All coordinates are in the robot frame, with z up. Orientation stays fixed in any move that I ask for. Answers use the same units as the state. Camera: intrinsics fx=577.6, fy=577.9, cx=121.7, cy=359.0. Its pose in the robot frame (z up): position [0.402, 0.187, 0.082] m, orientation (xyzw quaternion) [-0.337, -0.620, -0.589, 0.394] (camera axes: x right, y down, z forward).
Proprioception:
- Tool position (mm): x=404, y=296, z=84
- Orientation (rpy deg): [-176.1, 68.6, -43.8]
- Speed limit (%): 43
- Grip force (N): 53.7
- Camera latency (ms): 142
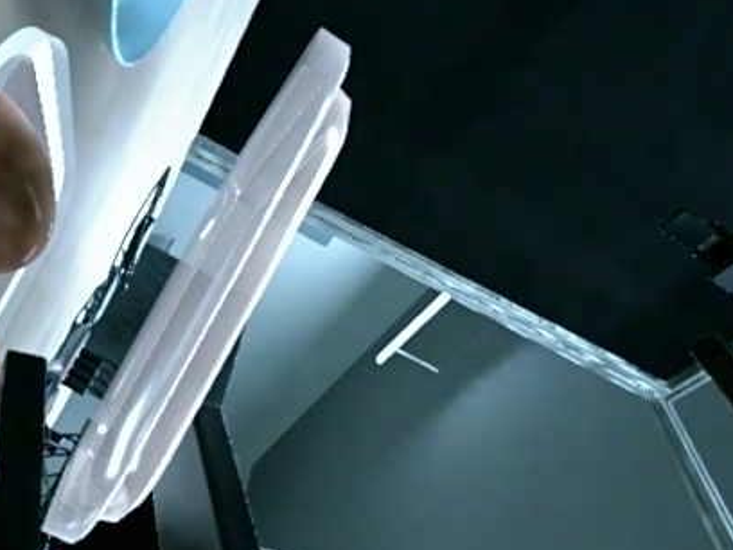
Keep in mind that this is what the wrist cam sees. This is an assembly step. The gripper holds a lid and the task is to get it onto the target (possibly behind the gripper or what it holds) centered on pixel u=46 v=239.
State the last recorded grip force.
53.7 N
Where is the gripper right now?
x=404, y=296, z=84
